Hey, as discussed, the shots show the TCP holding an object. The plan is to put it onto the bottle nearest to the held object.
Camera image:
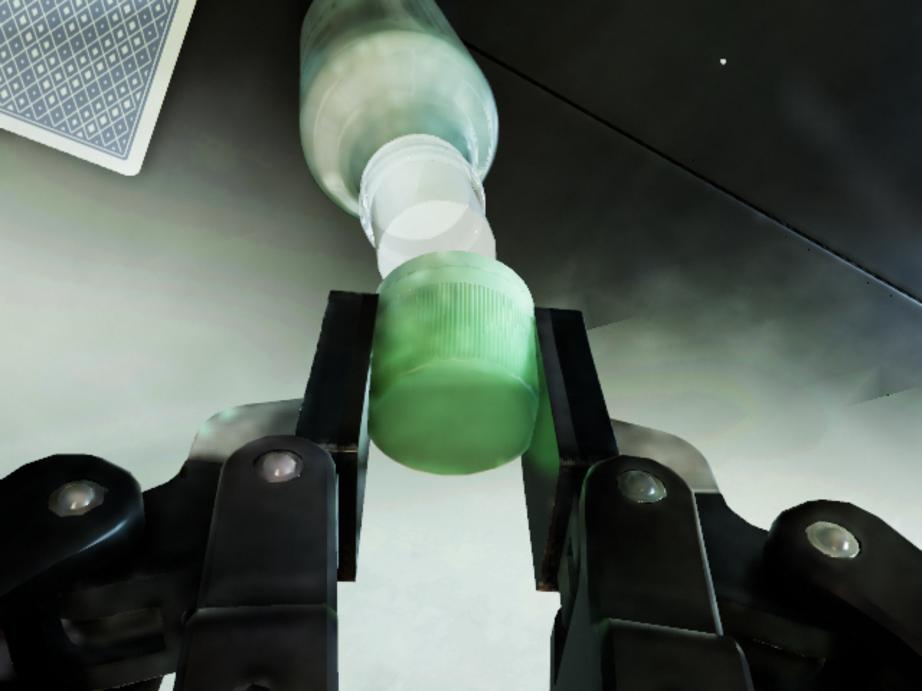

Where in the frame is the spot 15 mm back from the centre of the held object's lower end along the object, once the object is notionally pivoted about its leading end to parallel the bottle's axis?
[468, 365]

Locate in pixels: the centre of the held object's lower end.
[453, 313]

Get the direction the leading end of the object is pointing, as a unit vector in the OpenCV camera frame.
[0.00, -0.70, 0.72]

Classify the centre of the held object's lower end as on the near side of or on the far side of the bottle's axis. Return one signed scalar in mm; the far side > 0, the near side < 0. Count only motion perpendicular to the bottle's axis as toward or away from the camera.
-0.1

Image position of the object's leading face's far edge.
[471, 368]

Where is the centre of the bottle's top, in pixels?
[437, 256]

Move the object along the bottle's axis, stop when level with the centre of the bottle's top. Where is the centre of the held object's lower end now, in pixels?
[436, 255]

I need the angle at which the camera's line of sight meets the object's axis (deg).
42 degrees

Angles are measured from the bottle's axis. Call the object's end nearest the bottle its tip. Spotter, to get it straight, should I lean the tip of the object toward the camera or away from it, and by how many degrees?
Away from the camera, 10°

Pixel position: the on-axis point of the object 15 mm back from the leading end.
[452, 383]

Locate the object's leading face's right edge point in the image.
[533, 300]

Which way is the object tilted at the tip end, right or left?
Right
